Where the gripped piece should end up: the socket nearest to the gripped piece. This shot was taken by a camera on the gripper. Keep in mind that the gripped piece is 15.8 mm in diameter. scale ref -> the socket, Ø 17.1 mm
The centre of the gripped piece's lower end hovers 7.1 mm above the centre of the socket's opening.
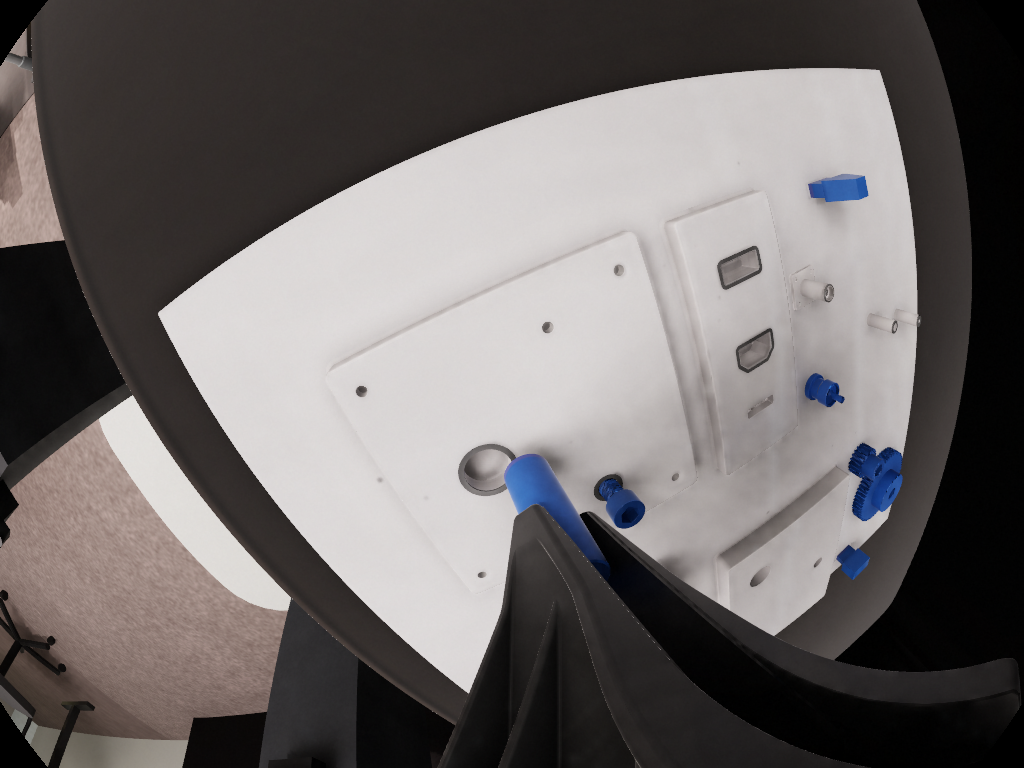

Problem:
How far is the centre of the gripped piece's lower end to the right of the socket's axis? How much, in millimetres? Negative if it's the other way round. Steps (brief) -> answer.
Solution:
Leading end at [526, 472], socket at [488, 471]
Gap along the axis ≈ 7.1 mm
Pushed straight in, it lands at [521, 462]
Its miss has a component of 33.9 px to the right
Scale that way ≈ 2.87 px/mm
Offset = 33.9 / 2.87 = 11.8 mm
So: 11.8
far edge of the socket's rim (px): [496, 489]
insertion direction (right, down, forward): [-0.21, -0.32, 0.92]
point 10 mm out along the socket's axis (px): [493, 486]
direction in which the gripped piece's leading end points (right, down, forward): [-0.25, -0.39, 0.88]
